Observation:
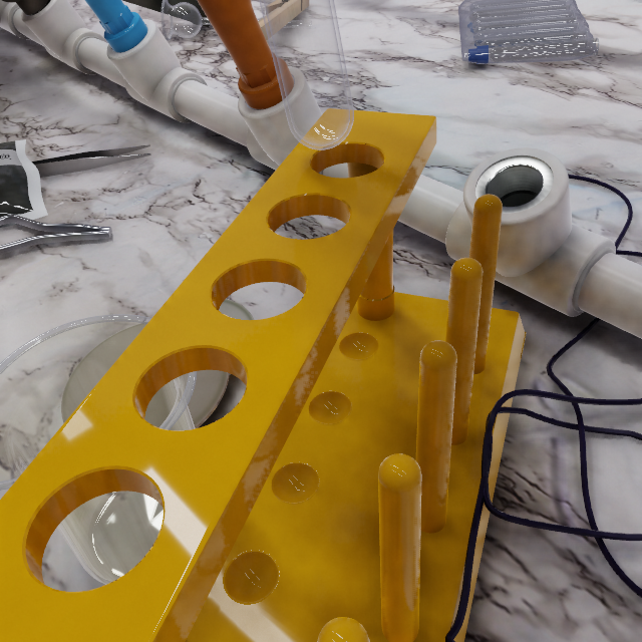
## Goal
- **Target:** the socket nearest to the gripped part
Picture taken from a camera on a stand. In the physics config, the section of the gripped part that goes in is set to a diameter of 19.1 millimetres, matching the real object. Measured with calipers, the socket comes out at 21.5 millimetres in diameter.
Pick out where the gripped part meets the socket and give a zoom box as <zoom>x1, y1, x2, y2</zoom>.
<zoom>210, 0, 440, 230</zoom>
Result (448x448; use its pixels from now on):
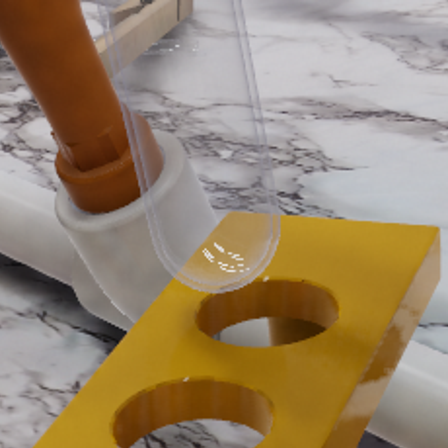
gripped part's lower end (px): [228, 289]
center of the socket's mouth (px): [267, 310]
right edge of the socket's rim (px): [339, 304]
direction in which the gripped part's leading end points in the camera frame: [0.21, 0.85, 0.49]
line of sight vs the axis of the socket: 62.9°
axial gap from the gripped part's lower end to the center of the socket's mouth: 3 mm
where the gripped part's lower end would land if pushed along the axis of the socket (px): [230, 309]

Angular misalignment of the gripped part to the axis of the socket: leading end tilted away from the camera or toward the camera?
toward

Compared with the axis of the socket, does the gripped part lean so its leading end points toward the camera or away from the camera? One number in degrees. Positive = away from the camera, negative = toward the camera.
-11.1

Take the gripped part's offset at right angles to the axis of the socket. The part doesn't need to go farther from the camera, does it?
No, it doesn't.

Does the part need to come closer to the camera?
Yes.

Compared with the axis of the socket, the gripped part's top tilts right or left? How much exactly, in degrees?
left, 7.3°
